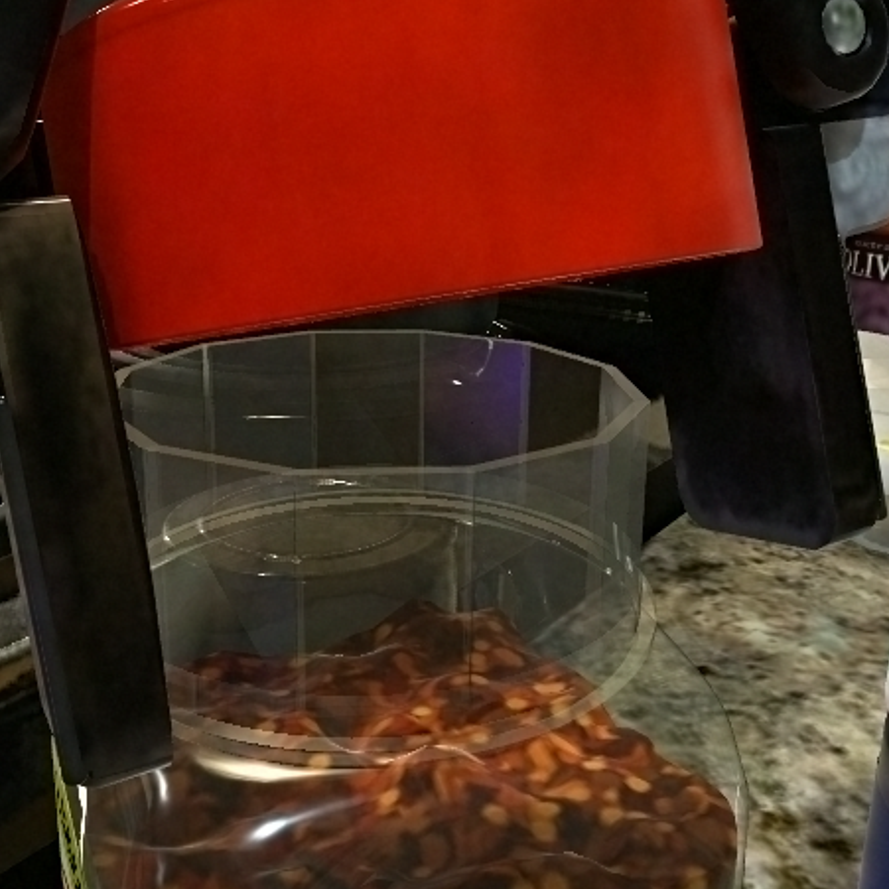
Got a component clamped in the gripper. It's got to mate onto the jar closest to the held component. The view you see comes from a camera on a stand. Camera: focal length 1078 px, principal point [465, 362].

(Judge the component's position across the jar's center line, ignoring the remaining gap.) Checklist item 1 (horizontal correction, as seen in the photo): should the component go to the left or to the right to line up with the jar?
Left
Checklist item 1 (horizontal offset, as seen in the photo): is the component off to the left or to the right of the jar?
Right
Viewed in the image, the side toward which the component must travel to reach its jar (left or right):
Left
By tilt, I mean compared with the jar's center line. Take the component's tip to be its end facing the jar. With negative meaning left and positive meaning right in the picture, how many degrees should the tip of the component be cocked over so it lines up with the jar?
-9.5°
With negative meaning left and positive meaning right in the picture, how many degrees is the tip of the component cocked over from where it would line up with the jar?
9.5°
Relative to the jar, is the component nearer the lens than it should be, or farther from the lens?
Nearer
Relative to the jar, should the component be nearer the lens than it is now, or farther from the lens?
Farther
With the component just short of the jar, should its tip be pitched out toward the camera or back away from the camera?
Back away from the camera
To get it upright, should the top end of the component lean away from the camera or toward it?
toward
